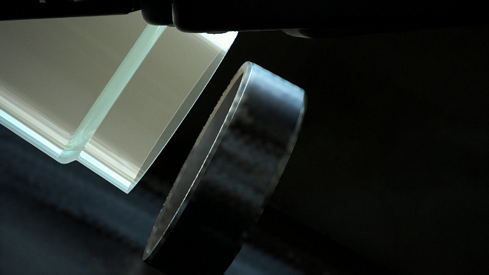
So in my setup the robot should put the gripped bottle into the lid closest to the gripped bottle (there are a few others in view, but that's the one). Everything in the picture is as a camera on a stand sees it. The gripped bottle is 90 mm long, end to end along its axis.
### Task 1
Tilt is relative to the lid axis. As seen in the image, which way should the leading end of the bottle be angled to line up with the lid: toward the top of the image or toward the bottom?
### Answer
top
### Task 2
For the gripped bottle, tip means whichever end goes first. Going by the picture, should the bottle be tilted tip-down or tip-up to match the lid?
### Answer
tip-up
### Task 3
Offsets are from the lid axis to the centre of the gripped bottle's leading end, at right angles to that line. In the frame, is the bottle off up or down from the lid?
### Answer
up
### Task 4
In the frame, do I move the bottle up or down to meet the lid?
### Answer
down
